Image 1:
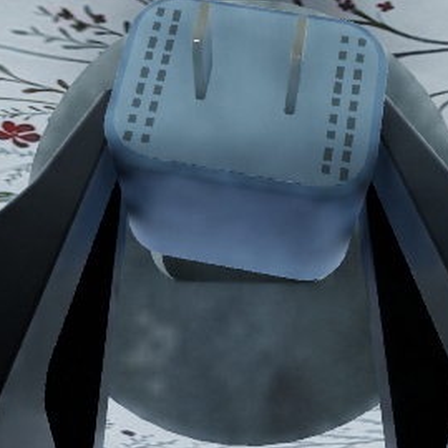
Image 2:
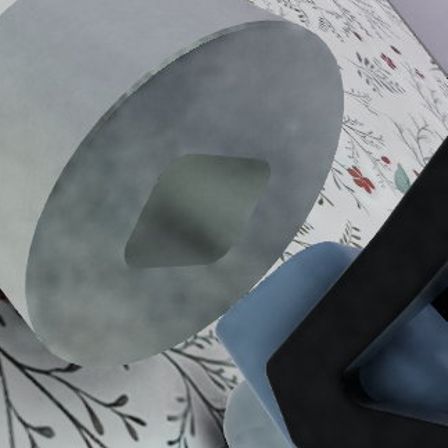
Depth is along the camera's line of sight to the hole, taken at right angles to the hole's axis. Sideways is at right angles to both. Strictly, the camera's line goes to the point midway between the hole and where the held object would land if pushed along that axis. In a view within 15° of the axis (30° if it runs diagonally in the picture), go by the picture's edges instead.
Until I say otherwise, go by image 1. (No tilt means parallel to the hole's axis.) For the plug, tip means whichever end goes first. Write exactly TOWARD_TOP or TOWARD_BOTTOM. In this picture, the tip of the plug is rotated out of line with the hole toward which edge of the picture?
TOWARD_BOTTOM

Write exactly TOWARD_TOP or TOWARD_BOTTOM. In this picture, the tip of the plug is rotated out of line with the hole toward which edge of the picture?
TOWARD_BOTTOM

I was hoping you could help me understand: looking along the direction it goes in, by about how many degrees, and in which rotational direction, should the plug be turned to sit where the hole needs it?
10.0° counterclockwise

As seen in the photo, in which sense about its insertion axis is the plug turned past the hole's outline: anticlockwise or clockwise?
clockwise
